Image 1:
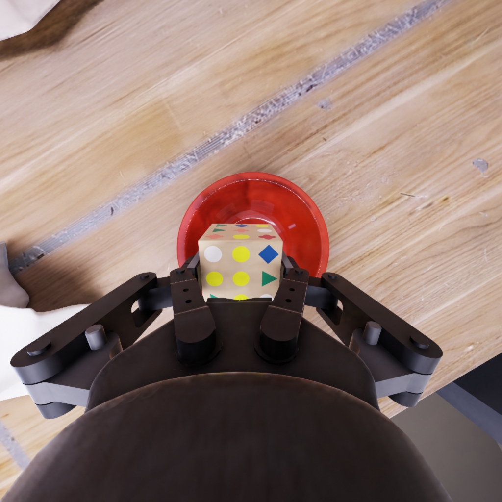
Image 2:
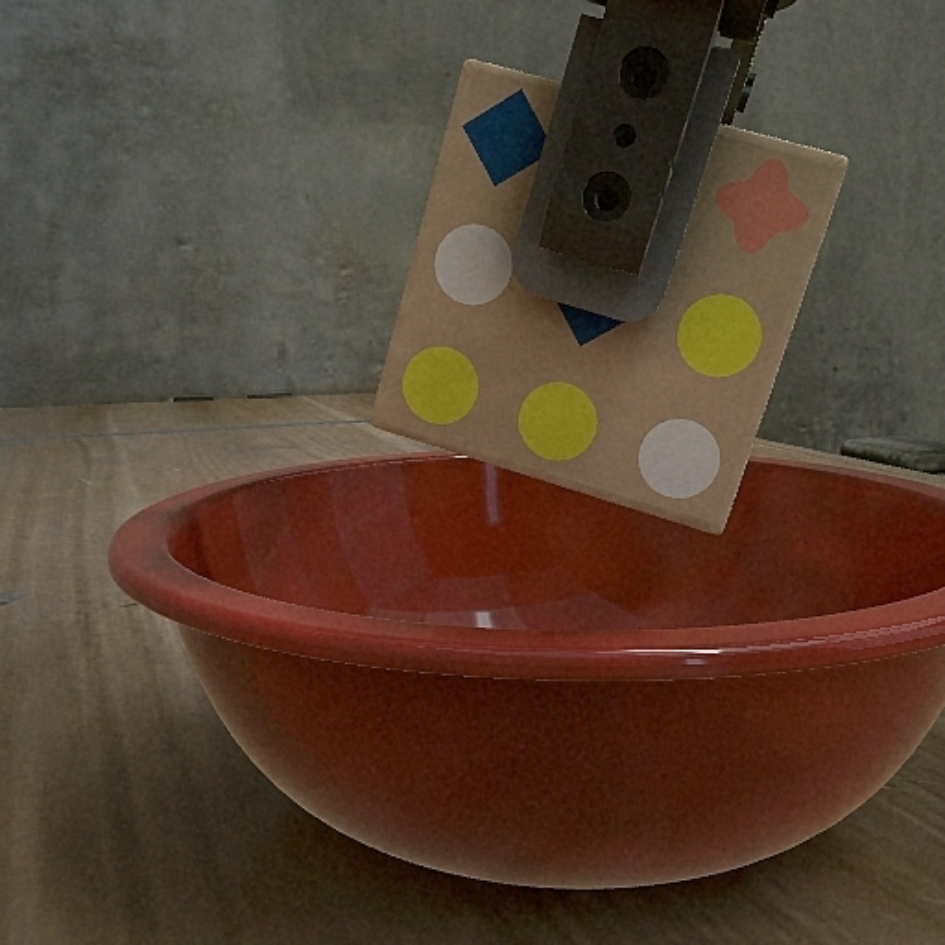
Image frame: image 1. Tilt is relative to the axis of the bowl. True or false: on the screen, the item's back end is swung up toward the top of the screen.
False
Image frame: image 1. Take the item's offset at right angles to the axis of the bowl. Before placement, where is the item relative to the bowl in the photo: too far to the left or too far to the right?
It's too far to the left.
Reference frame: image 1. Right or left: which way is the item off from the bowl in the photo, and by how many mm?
Left, 13 mm
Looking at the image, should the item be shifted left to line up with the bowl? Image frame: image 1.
No
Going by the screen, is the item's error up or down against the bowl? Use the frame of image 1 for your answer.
The error is down on the screen.
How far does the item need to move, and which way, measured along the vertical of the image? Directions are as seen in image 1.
1 mm toward the top
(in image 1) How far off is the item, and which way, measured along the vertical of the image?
1 mm toward the bottom
